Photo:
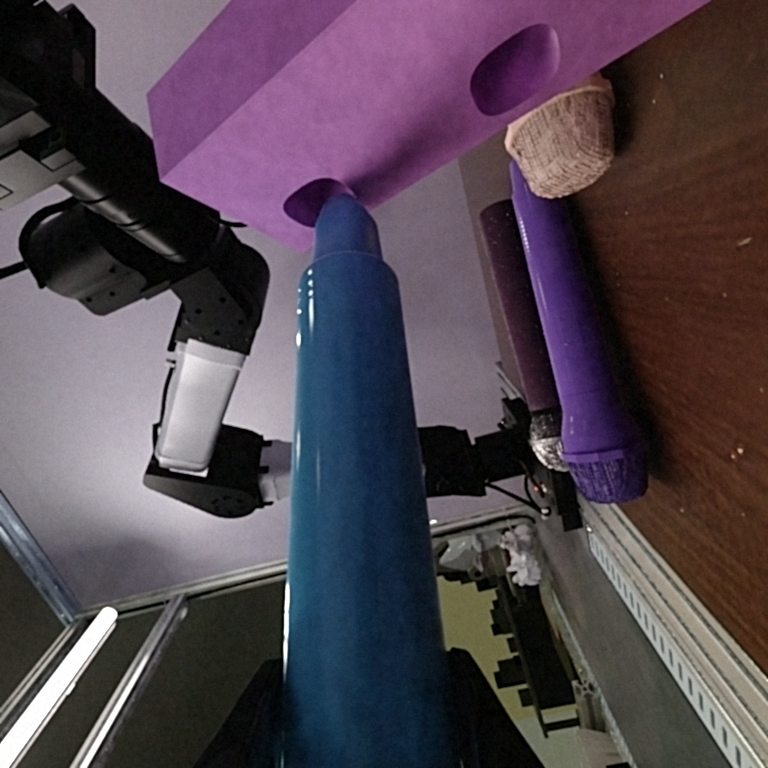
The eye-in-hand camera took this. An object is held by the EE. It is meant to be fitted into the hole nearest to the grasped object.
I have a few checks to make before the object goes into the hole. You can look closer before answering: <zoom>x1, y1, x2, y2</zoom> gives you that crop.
<zoom>190, 140, 520, 470</zoom>
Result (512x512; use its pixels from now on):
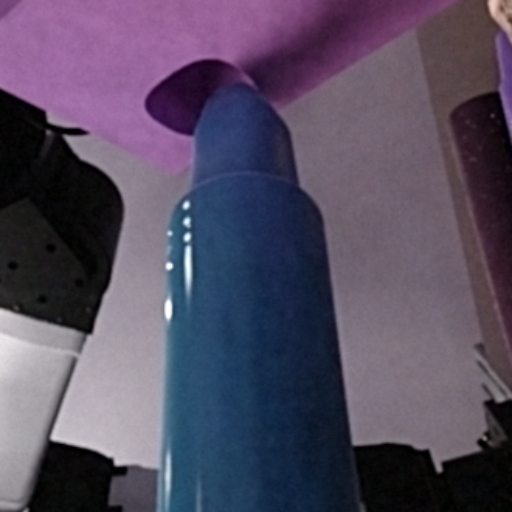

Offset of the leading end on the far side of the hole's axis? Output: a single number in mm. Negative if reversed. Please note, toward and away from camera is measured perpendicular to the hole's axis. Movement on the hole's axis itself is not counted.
2.6

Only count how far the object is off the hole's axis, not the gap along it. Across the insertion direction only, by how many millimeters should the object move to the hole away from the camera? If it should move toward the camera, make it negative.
-2.6 mm

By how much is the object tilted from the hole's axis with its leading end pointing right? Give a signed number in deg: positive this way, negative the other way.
9

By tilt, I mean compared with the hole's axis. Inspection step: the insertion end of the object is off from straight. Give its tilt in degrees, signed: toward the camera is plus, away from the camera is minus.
-17°
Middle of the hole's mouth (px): [202, 100]
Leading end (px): [242, 112]
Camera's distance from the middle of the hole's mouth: 16.4 cm
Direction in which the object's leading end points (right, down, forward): [-0.07, -0.88, 0.47]
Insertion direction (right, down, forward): [-0.25, -0.95, 0.20]
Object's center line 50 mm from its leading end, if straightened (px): [293, 307]
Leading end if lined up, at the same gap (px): [205, 114]
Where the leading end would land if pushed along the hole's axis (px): [238, 98]
